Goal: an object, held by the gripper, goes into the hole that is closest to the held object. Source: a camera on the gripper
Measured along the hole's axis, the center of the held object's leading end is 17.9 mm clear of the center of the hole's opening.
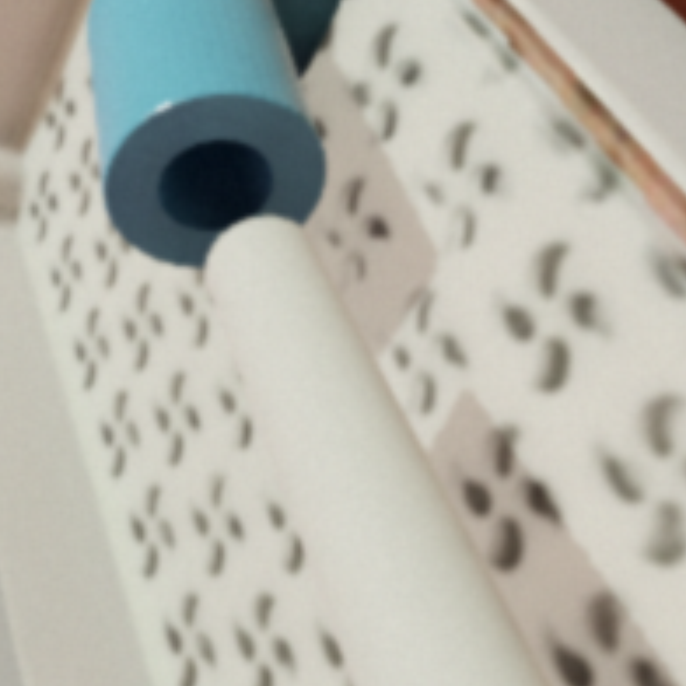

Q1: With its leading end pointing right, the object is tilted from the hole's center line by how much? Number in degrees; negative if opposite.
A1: -6
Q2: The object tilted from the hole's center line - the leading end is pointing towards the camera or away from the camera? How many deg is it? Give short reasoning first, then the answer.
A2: Leading end at (260, 264)
50 mm back along its center line: (382, 536)
If it were straight, that would be at (342, 595)
The difference has a component of 41.5 px towards the camera
At about 5.37 px/mm, that's 41.5 / 5.37 = 7.7 mm
Its rear end leans asin(7.7 / 50) = 9° that way, so its leading end points away from the camera
Answer: 9 degrees away
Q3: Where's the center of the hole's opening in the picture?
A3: (215, 186)
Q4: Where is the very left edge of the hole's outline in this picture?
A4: (158, 200)
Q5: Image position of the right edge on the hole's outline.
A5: (272, 173)
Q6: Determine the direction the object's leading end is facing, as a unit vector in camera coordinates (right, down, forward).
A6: [-0.15, -0.49, 0.86]
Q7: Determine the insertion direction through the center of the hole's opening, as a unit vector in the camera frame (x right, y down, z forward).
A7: [-0.09, -0.64, 0.77]
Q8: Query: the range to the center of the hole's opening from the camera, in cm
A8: 16.7 cm
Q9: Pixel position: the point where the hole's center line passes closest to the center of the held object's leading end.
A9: (233, 268)
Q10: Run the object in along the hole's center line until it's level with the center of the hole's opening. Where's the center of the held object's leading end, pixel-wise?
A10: (239, 183)
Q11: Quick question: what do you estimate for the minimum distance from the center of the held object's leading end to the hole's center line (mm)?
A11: 3.7
